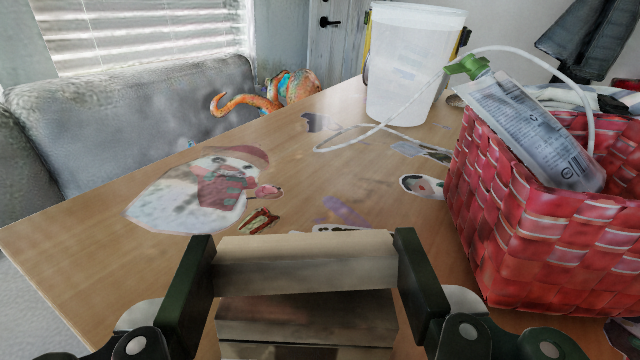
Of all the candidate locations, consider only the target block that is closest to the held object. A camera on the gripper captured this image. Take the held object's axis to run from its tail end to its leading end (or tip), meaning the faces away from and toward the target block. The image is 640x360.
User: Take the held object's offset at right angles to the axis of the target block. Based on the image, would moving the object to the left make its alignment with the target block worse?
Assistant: Yes
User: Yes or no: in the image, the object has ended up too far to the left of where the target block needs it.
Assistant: Yes
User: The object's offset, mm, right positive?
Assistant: -1.4 mm
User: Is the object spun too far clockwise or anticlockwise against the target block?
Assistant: anticlockwise
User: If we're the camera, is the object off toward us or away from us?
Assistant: away from us
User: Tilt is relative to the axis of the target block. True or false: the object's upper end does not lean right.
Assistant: true
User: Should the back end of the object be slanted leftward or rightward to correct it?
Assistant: It should be slanted rightward.
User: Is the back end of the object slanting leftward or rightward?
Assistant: It slants leftward.
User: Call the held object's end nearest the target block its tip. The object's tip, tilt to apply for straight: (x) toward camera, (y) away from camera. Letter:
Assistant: y
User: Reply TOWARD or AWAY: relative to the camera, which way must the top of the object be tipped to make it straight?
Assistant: TOWARD
